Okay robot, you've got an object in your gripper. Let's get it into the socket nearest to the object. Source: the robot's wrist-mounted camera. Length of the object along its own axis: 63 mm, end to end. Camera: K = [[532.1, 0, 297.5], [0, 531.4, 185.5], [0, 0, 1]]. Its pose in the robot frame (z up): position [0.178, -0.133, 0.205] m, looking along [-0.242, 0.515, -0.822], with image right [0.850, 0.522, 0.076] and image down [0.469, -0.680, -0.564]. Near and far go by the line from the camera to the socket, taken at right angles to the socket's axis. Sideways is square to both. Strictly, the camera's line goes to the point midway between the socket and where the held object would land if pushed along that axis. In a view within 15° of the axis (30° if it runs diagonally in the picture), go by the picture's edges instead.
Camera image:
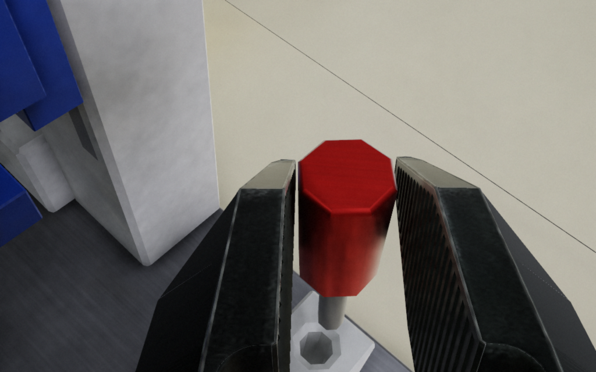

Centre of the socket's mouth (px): (316, 345)
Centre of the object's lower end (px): (329, 325)
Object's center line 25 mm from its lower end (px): (334, 281)
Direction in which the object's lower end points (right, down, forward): [0.01, 0.59, 0.81]
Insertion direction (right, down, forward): [-0.08, 0.56, 0.82]
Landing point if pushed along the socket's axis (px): (322, 345)
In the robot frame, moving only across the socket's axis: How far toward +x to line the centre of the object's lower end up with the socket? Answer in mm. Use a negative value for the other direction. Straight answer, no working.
-1.3
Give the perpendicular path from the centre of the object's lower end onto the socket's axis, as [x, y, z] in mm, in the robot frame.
[-1.3, -0.7, 0.0]
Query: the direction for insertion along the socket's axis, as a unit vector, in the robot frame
[0.00, 0.00, -1.00]
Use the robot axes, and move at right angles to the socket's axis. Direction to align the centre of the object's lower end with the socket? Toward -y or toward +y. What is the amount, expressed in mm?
0.7 mm -y
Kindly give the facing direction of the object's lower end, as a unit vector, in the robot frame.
[0.08, 0.02, -1.00]
